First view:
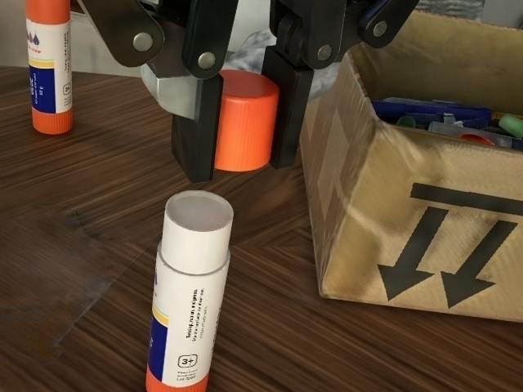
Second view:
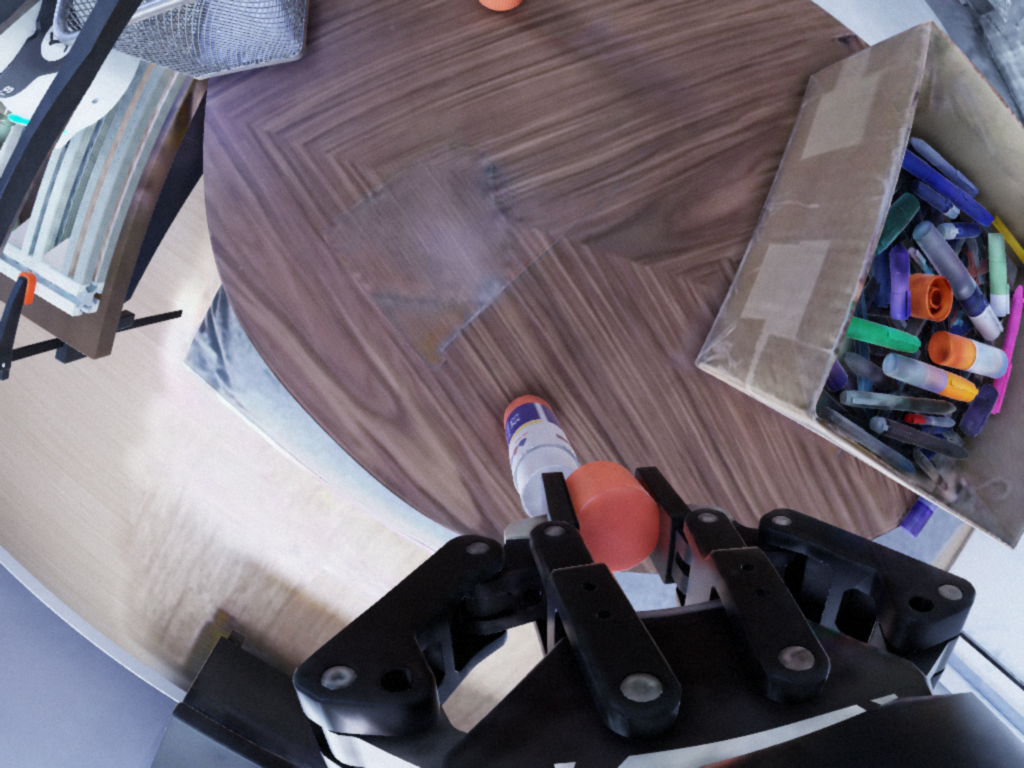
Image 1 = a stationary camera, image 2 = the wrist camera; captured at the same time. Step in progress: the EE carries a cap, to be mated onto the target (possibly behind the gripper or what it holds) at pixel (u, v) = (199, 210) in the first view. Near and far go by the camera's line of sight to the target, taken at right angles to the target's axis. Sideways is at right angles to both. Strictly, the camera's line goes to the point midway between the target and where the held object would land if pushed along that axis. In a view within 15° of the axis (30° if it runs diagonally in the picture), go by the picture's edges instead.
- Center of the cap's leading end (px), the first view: (231, 152)
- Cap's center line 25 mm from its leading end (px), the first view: (239, 84)
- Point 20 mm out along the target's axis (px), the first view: (206, 161)
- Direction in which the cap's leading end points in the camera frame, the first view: [-0.12, 0.85, 0.52]
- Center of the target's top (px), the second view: (554, 495)
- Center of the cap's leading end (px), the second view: (599, 500)
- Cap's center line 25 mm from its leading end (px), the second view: (617, 531)
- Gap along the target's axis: 18.5 mm
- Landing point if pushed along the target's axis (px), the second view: (588, 478)
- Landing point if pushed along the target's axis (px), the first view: (224, 195)
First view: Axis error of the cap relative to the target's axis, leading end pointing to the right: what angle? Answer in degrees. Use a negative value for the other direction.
3
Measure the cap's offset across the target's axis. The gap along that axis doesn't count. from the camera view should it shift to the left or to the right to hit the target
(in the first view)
to the left
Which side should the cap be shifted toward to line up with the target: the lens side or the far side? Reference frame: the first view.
the lens side
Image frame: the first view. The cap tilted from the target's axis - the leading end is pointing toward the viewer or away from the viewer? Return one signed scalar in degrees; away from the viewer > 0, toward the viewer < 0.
-4
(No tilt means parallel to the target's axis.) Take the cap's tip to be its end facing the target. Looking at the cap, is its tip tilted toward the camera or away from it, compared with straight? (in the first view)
toward
